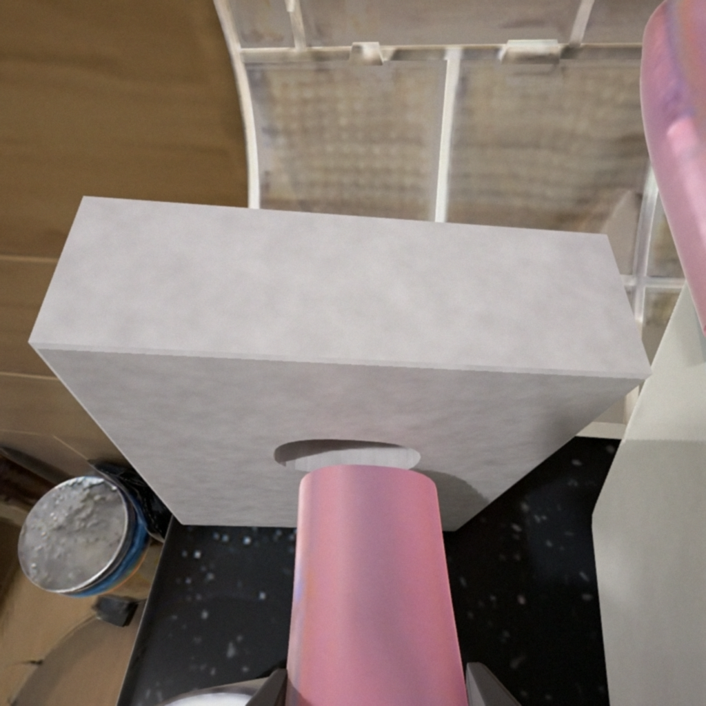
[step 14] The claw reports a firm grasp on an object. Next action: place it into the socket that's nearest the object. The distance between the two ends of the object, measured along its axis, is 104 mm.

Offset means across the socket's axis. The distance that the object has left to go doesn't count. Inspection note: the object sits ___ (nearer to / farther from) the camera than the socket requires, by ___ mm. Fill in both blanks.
Nearer to, 4.5 mm
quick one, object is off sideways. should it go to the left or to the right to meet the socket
to the left
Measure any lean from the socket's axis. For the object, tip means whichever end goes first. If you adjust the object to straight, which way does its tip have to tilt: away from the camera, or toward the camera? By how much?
Toward the camera, 17.4 degrees
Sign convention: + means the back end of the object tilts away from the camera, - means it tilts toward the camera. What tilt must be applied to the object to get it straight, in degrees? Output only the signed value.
+17.4
